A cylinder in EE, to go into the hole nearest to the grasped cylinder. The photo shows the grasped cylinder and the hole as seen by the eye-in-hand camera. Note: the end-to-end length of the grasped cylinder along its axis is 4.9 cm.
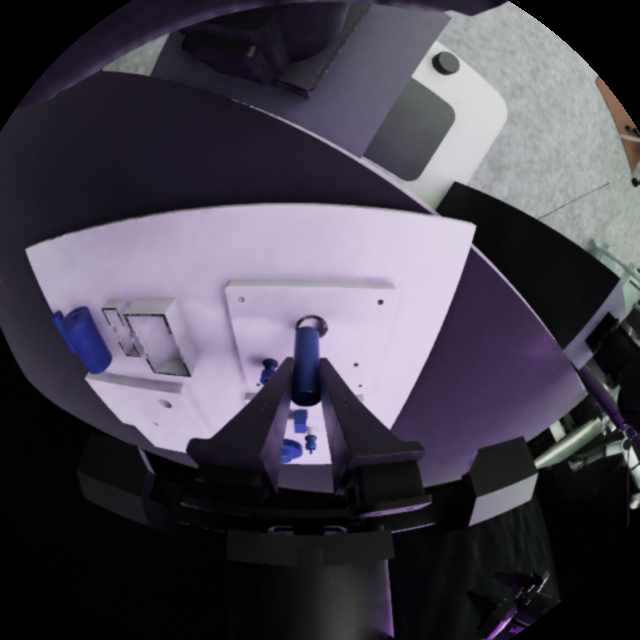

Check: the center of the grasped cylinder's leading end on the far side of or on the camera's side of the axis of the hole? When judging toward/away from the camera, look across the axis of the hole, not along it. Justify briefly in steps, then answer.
Leading end at (306, 334), hole at (311, 328)
Gap along the axis ≈ 10.7 mm
Pushed straight in, it lands at (307, 324)
Its miss has a component of 3.9 px towards the camera
Scale that way ≈ 1.12 px/mm
Offset = 3.9 / 1.12 = 3.5 mm
=> Camera's side

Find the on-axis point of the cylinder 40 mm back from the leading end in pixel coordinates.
(306, 385)

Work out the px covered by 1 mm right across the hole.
1.5

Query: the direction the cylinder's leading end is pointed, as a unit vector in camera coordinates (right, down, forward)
[-0.03, -0.64, 0.77]

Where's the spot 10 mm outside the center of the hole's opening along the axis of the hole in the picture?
(311, 338)

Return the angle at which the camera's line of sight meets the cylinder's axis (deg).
43°

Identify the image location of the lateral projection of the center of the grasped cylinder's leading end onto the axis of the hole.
(311, 338)
